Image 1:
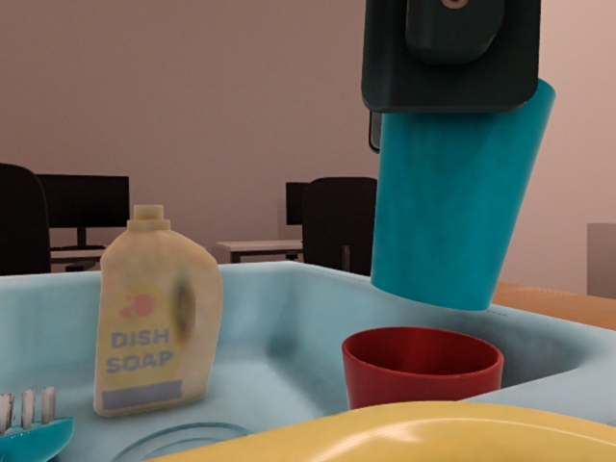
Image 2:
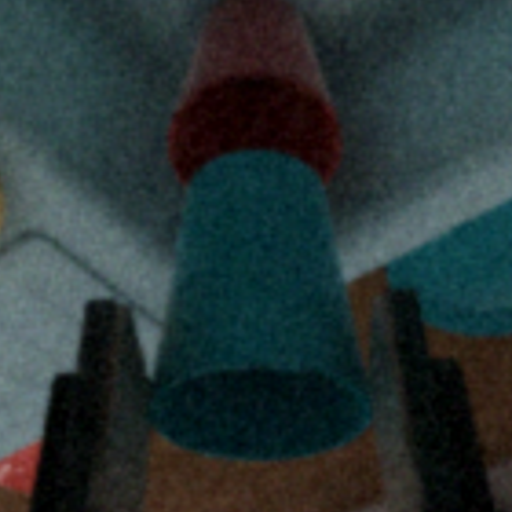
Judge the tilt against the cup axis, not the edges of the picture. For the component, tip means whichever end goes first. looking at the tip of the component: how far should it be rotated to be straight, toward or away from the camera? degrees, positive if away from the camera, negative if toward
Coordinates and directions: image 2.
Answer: +10°
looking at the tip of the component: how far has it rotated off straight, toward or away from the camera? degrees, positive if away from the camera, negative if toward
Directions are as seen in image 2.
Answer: -10°
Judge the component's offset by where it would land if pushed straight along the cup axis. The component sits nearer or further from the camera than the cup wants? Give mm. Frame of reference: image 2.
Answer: Further, 2.5 mm.
